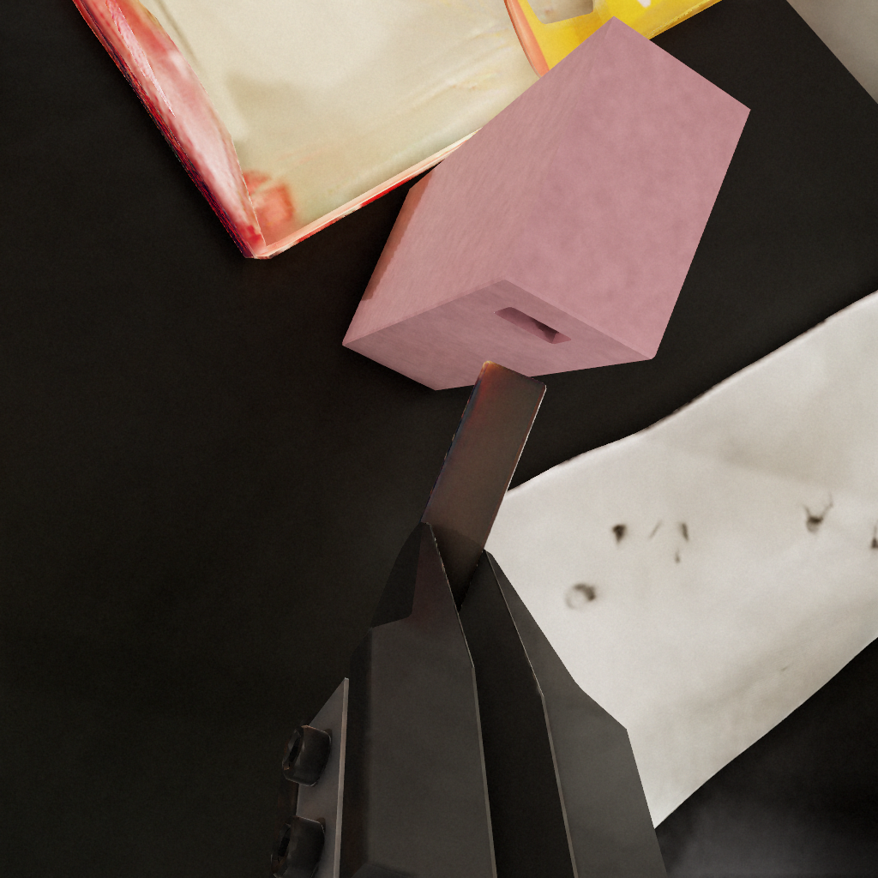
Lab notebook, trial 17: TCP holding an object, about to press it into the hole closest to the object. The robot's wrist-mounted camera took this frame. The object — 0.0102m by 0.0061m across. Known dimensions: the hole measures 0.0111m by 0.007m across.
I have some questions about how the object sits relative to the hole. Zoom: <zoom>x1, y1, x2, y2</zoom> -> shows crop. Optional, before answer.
<zoom>350, 300, 720, 670</zoom>
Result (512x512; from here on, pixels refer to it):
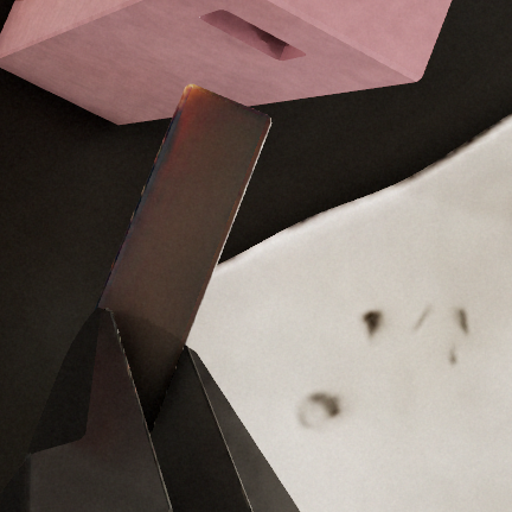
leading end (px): (227, 105)
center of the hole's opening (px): (252, 36)
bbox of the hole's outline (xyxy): [196, 8, 309, 61]
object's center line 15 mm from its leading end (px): (178, 228)
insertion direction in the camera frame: [0.38, -0.91, 0.13]
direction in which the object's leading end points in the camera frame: [0.37, -0.90, 0.25]
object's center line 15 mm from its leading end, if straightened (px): (176, 230)
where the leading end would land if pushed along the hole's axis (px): (252, 44)
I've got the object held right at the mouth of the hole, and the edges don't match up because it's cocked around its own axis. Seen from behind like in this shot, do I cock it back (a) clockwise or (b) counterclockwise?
a
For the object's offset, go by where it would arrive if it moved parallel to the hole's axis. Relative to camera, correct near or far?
Near
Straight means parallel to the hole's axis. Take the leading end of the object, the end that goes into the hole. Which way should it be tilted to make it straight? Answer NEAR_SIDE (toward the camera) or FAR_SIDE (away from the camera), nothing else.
NEAR_SIDE
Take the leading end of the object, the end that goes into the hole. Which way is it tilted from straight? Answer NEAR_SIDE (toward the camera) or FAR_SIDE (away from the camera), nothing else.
FAR_SIDE
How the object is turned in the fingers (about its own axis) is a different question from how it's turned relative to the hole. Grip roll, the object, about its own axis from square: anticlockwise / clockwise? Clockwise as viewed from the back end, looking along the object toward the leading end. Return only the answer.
anticlockwise
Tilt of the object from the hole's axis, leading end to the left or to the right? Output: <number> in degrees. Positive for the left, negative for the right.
0.5
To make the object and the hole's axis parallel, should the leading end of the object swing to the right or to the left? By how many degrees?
0.5 deg right
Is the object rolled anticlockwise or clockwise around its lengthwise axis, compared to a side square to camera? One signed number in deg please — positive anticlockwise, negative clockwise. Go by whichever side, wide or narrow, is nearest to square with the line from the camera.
-2.7
